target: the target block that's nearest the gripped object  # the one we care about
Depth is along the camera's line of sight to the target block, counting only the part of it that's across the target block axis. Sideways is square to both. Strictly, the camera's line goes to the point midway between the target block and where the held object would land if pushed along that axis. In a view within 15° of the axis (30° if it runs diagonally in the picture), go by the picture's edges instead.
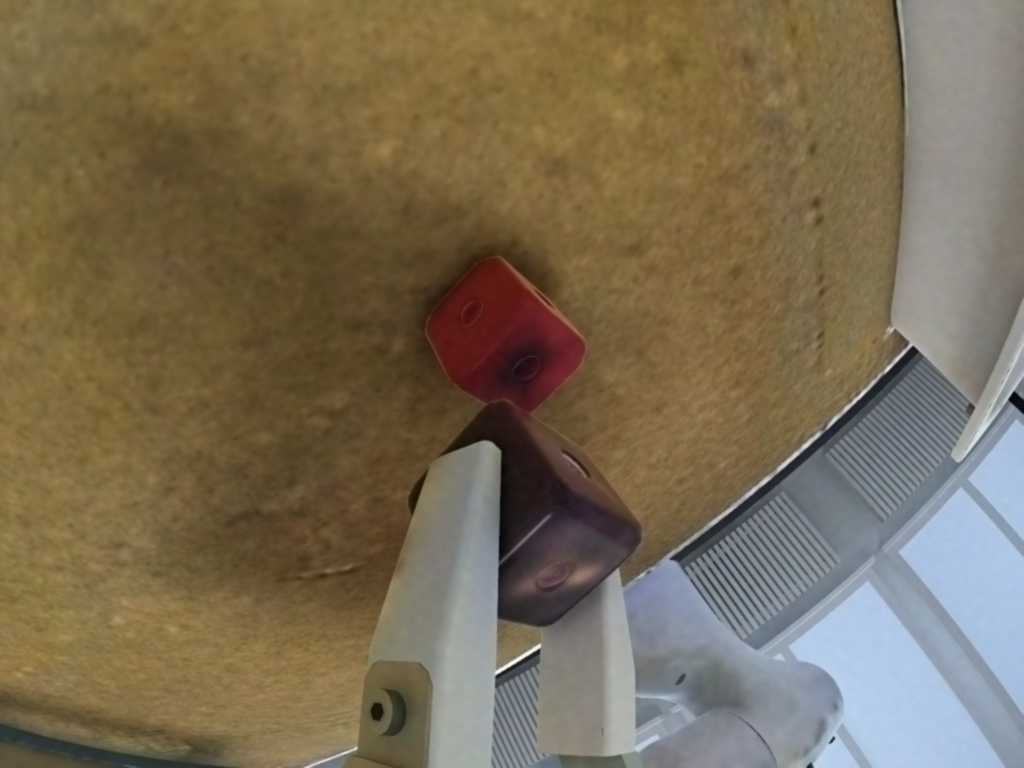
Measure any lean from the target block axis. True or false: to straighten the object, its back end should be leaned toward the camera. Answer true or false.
false
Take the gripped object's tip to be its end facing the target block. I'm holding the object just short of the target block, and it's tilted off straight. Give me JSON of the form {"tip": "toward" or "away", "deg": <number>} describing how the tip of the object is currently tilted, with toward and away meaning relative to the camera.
{"tip": "away", "deg": 8}
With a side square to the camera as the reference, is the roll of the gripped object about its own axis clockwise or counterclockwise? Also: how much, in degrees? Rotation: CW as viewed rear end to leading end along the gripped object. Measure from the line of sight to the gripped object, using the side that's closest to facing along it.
25 degrees counterclockwise
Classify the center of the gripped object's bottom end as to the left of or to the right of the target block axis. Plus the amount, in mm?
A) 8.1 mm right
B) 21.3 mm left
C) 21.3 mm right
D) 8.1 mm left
B
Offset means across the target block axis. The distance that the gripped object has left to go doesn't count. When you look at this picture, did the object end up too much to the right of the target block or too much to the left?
left
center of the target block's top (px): (528,369)
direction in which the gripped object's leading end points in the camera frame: [-0.37, -0.52, 0.77]
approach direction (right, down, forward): [-0.40, -0.61, 0.68]
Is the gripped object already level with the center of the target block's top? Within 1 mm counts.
no
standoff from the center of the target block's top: 23.5 mm
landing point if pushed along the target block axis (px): (463,409)
